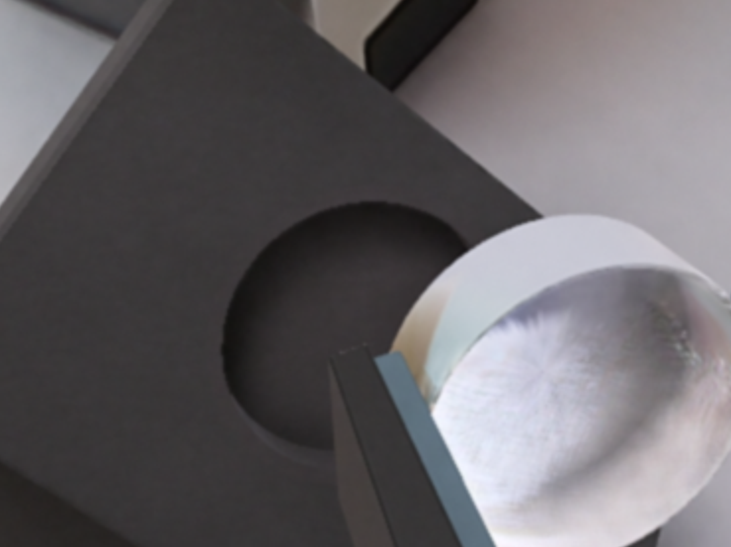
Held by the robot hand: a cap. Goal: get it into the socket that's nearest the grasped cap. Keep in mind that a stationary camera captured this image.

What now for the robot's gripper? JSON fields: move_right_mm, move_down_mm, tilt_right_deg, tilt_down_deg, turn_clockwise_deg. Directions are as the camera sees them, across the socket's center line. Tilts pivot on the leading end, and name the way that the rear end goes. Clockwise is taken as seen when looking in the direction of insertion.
{"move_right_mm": -11.1, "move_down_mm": 9.5, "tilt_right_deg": -6, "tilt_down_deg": -11, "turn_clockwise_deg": 0}

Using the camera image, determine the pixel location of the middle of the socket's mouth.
(362, 342)

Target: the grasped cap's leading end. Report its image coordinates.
(536, 363)

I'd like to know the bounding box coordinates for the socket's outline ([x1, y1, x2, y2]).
[222, 202, 500, 471]

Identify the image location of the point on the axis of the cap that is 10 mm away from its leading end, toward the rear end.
(574, 409)

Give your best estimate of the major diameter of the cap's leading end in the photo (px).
337 px

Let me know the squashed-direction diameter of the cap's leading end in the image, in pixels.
250 px

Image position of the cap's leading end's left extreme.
(381, 380)

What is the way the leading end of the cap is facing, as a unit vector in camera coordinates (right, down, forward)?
[-0.23, -0.55, 0.80]

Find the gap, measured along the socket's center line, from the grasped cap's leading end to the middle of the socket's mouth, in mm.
38.1 mm

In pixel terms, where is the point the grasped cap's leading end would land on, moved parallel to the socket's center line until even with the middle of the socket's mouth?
(442, 274)

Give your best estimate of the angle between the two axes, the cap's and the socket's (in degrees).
13°
